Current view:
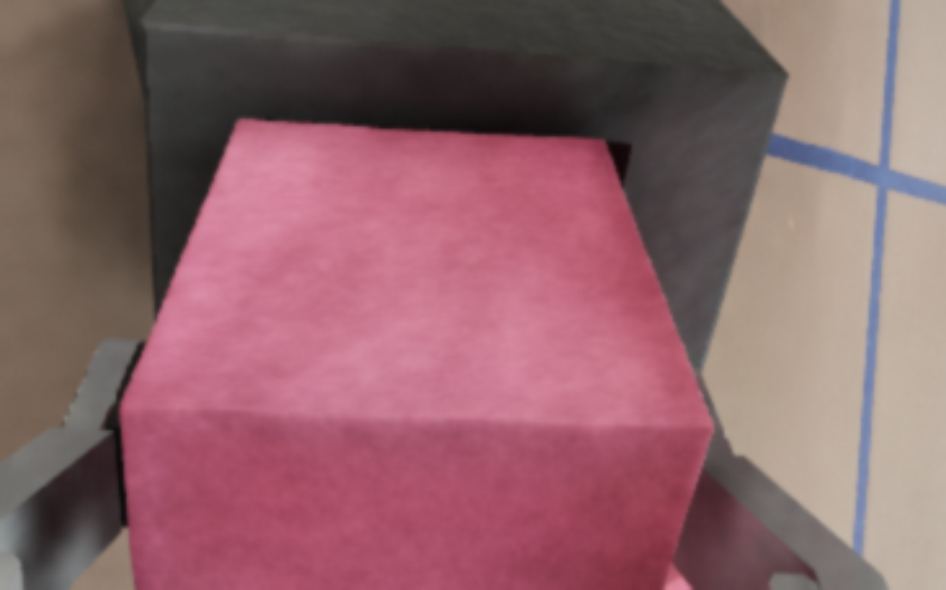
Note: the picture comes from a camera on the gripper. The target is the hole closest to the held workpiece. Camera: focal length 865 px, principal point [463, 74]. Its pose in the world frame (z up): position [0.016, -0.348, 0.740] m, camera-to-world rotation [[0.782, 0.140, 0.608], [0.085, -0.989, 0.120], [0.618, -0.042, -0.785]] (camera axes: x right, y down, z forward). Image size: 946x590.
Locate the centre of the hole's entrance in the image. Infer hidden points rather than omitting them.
[424, 286]

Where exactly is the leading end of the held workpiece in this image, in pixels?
[407, 275]

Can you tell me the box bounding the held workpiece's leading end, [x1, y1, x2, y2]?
[230, 113, 604, 407]

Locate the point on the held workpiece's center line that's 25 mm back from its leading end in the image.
[406, 386]

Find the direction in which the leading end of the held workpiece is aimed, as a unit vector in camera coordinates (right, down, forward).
[-0.06, -0.43, 0.90]

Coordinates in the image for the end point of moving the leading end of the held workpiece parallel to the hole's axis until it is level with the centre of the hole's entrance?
[407, 269]

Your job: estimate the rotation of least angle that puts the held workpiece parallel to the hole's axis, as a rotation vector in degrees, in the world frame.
[-1, -1, -1]

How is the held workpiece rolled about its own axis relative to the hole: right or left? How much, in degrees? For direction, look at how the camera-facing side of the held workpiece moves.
0°

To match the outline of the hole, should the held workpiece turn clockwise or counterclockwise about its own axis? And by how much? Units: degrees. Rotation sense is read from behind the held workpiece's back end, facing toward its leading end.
0°

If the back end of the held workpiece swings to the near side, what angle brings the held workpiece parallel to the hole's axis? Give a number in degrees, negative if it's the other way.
1

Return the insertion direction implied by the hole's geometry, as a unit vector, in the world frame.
[0.45, 0.52, -0.72]

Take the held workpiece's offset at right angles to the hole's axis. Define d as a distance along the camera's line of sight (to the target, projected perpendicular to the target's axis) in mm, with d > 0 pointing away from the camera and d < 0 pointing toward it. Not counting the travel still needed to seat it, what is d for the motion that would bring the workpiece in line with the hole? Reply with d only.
4

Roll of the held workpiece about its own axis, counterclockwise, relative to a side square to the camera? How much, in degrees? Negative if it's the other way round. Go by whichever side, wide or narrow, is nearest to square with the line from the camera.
-4
